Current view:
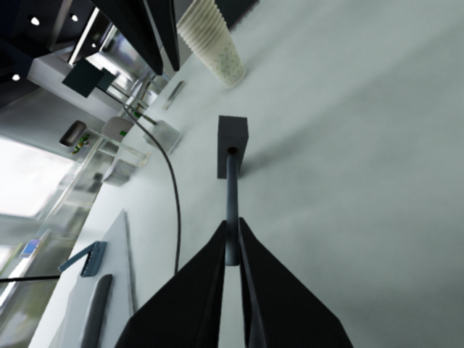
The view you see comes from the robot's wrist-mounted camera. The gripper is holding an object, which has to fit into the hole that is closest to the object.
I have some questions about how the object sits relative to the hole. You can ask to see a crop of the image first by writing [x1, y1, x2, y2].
[180, 110, 280, 210]
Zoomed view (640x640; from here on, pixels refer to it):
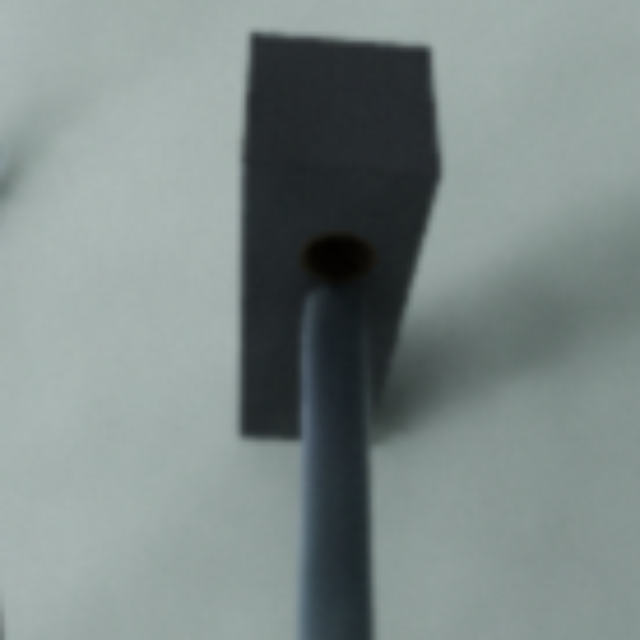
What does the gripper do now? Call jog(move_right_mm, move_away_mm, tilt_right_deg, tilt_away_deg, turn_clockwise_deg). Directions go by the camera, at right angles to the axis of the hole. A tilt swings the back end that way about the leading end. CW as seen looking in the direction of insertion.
jog(0.4, -8.5, 0, 3, 0)
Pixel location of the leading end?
(335, 301)
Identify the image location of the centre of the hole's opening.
(337, 258)
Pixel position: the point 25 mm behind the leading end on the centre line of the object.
(335, 433)
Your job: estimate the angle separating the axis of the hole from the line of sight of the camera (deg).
49
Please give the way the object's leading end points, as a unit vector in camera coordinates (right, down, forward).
[0.00, -0.83, 0.56]
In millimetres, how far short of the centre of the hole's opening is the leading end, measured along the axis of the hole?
1.7 mm
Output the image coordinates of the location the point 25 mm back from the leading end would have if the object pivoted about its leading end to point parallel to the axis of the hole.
(335, 438)
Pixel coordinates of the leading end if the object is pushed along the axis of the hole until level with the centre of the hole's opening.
(335, 292)
